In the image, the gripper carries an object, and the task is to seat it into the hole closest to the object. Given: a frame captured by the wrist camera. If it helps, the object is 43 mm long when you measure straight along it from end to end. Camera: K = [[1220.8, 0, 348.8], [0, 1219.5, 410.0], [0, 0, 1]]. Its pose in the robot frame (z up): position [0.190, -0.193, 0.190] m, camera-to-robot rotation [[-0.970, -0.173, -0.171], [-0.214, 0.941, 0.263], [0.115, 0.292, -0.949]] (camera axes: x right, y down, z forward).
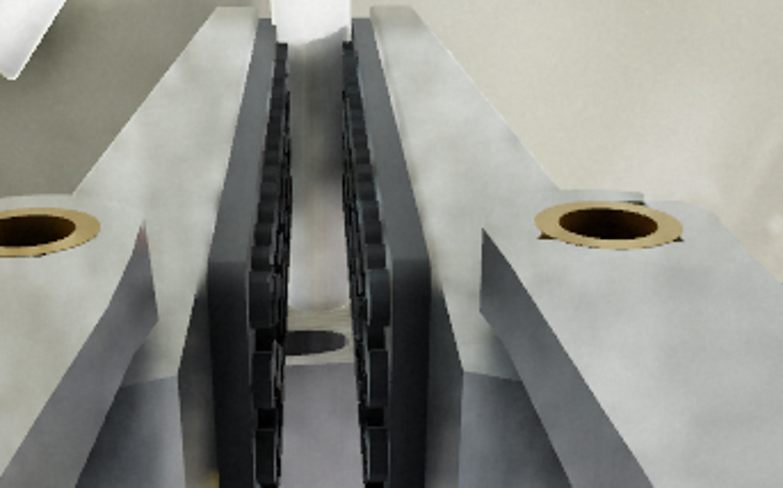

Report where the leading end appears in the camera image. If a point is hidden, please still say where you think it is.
(320, 300)
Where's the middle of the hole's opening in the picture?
(288, 343)
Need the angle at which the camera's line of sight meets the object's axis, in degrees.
58.0
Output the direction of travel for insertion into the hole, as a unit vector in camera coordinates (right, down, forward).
[0.04, 0.95, 0.30]
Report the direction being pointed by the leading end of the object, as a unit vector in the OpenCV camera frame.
[0.01, 0.80, 0.60]
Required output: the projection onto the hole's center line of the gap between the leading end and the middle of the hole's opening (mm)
3.2
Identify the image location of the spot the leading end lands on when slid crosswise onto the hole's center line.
(287, 315)
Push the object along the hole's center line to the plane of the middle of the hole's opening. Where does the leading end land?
(321, 326)
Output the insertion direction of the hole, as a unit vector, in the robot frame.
[-0.25, 0.97, 0.00]
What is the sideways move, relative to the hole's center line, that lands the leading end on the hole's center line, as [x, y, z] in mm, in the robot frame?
[4.2, 1.1, 6.9]
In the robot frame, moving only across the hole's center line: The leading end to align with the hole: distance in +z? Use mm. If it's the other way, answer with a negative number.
6.9
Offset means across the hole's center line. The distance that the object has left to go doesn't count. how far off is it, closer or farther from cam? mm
farther, 7.2 mm
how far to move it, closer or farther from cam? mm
closer, 7.2 mm
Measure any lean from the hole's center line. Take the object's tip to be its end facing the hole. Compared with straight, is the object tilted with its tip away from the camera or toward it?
It's tilted with its tip away from the camera.
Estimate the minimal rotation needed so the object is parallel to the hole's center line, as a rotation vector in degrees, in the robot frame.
[19, 5, -1]
